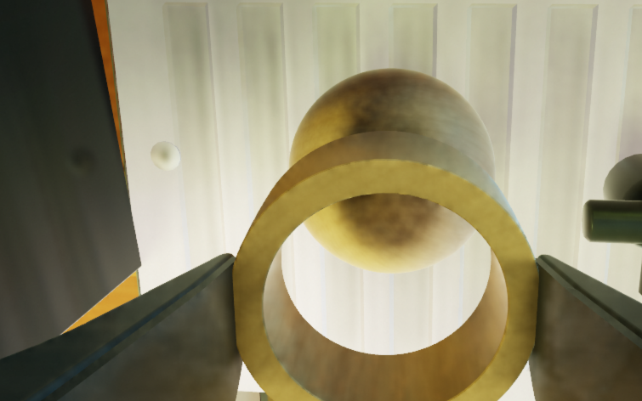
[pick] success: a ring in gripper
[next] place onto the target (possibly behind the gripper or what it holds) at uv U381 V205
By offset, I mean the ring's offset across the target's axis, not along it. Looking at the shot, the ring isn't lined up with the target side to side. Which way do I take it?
Left
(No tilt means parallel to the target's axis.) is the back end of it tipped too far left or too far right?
right
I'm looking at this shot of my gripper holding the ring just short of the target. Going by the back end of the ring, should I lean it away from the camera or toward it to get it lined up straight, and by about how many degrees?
Away from the camera, 2°
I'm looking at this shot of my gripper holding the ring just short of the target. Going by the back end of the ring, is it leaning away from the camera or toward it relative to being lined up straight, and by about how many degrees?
Toward the camera, 2°
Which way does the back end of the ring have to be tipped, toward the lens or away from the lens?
Away from the lens
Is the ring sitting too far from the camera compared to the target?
Yes
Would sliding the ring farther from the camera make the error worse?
Yes
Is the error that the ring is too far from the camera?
Yes
